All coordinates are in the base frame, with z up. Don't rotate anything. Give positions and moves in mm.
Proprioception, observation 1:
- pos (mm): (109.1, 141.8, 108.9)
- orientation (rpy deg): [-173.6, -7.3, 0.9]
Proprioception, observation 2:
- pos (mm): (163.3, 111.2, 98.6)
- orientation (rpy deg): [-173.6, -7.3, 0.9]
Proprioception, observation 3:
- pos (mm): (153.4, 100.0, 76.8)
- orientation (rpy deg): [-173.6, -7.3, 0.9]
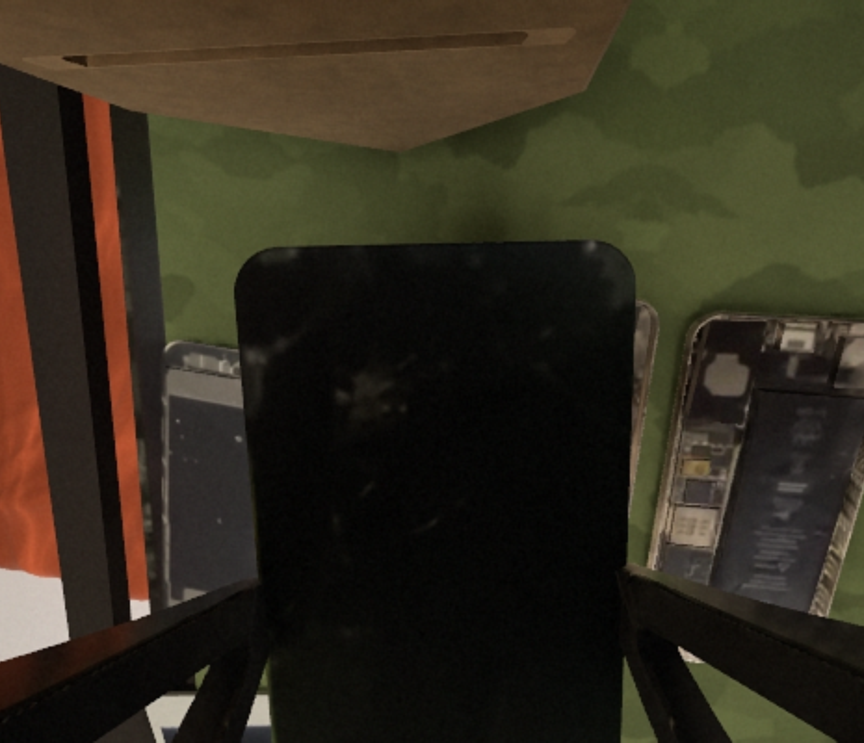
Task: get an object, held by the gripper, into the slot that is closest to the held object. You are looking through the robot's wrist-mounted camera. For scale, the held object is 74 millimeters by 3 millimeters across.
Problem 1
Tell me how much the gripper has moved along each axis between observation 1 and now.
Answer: (44.3, -41.8, -32.1)

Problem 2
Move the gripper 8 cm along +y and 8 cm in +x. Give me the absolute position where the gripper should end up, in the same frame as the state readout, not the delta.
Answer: (233.4, 180.0, 76.8)

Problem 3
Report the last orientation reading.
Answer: [-173.6, -7.3, 0.9]
